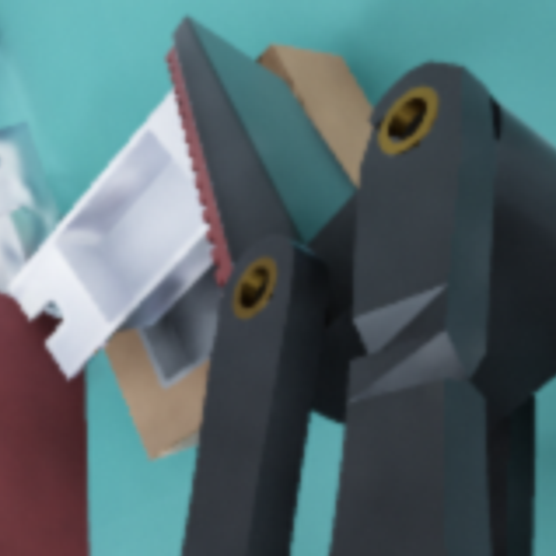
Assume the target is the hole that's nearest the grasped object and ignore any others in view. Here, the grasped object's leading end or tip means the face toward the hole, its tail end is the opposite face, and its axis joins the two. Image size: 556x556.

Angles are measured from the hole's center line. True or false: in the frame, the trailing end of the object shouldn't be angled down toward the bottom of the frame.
False

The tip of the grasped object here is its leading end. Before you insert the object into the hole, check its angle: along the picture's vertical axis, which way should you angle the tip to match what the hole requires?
Up

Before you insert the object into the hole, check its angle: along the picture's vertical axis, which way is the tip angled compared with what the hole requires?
Down

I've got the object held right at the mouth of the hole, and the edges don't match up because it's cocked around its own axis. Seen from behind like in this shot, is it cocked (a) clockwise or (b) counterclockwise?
b

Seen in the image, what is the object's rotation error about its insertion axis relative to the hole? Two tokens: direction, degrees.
anticlockwise 12

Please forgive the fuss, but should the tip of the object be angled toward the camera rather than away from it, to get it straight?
Yes

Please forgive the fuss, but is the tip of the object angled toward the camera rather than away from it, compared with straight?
No

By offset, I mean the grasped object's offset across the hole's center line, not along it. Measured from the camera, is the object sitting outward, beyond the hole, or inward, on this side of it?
Inward

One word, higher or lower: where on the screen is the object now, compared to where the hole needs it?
higher

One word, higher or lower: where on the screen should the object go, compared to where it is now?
lower

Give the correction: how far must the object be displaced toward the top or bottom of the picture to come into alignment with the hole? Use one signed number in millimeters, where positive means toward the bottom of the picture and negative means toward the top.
+13.1 mm
